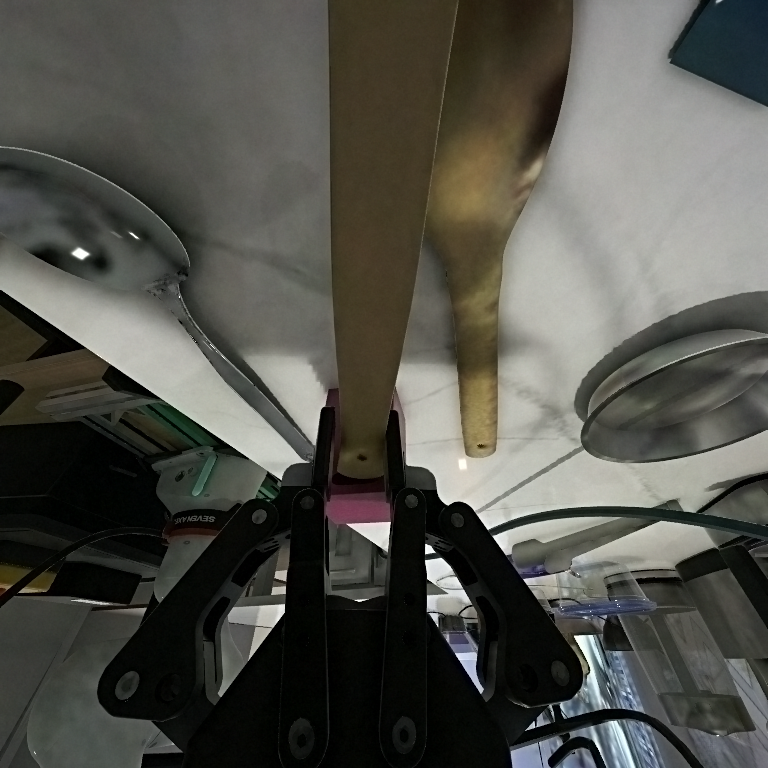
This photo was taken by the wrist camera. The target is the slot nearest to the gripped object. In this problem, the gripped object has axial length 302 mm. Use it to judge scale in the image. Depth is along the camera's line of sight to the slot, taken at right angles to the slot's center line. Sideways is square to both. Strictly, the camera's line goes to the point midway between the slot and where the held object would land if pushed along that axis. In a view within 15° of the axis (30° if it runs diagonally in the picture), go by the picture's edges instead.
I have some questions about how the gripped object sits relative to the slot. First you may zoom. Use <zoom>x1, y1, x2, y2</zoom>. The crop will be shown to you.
<zoom>220, 340, 460, 580</zoom>
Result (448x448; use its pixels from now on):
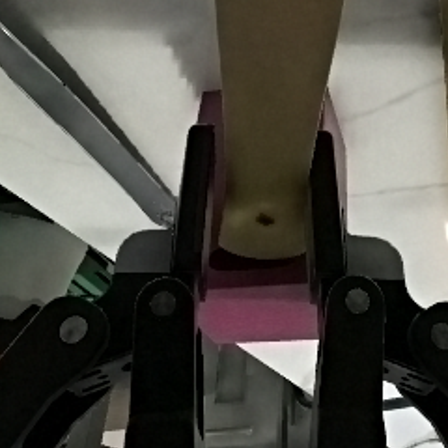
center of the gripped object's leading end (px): (262,249)
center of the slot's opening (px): (252,255)
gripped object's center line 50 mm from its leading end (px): (268,155)
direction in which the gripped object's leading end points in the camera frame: [-0.09, 0.65, 0.75]
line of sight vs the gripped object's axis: 25 degrees
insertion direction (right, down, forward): [0.22, 0.65, 0.73]
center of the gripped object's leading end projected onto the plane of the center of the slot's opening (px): (265,254)
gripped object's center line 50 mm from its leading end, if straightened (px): (203,155)

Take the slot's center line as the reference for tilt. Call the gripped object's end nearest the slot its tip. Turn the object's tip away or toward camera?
toward

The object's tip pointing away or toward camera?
away

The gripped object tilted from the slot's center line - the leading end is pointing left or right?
left

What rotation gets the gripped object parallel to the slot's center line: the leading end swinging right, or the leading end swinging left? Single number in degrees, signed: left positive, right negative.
-14
